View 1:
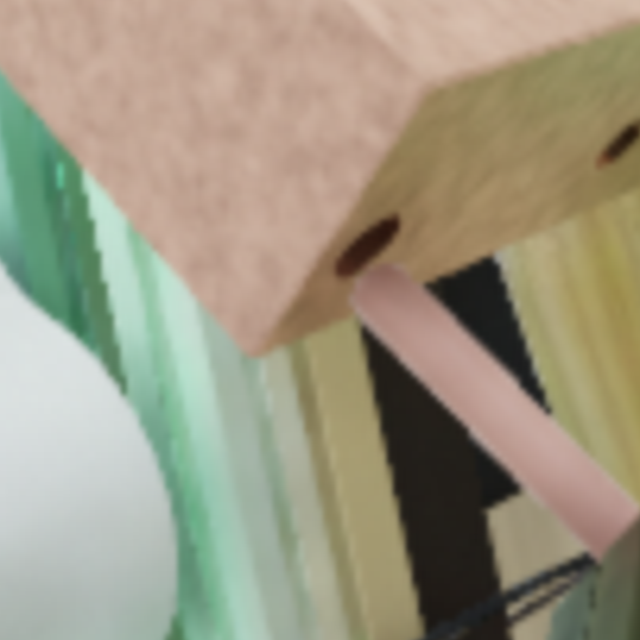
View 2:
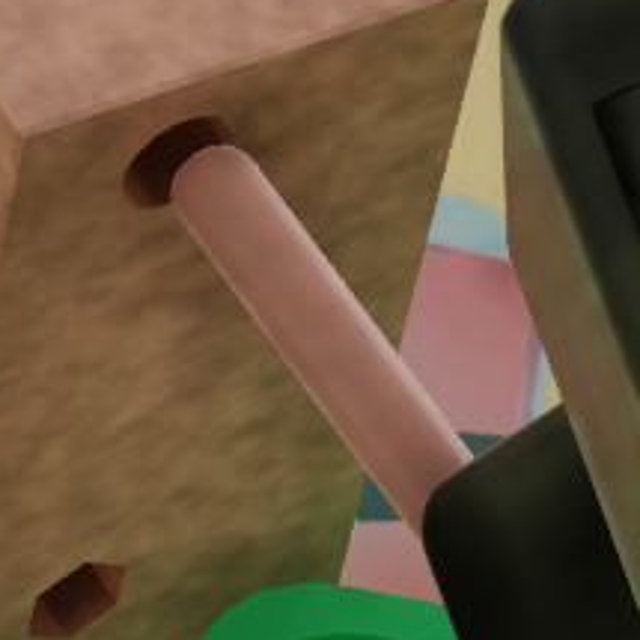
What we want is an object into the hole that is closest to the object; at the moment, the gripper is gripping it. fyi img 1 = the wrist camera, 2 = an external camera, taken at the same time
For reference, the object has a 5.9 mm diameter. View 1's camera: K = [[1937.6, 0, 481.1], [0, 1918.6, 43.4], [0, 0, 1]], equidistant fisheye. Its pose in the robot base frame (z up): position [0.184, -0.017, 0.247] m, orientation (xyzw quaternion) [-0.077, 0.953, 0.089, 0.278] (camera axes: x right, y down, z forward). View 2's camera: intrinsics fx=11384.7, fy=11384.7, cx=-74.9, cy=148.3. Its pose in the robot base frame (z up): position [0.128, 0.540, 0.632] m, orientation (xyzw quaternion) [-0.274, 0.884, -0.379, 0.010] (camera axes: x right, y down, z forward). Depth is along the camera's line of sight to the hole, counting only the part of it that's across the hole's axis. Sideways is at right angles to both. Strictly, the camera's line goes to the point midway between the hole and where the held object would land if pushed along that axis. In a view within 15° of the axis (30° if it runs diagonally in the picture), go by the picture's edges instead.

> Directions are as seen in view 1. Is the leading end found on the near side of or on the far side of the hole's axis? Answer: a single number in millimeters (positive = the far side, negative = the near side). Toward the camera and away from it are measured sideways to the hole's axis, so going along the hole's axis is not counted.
-1.8
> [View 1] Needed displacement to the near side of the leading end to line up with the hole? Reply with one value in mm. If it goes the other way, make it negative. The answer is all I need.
-1.8
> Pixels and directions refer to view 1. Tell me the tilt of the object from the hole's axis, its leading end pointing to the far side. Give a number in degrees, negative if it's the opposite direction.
1
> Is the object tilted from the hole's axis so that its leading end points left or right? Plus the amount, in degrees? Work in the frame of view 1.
left, 1°
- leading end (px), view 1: (366, 276)
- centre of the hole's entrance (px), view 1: (367, 247)
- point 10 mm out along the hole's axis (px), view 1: (438, 323)
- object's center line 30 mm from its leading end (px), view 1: (595, 509)
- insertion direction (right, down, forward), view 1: [-0.67, -0.67, 0.34]
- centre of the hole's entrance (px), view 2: (178, 162)
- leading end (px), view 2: (199, 165)
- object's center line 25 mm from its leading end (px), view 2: (400, 437)
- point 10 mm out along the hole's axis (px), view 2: (254, 270)
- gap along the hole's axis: 2.6 mm
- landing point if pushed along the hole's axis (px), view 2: (179, 137)
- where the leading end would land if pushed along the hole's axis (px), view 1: (348, 257)
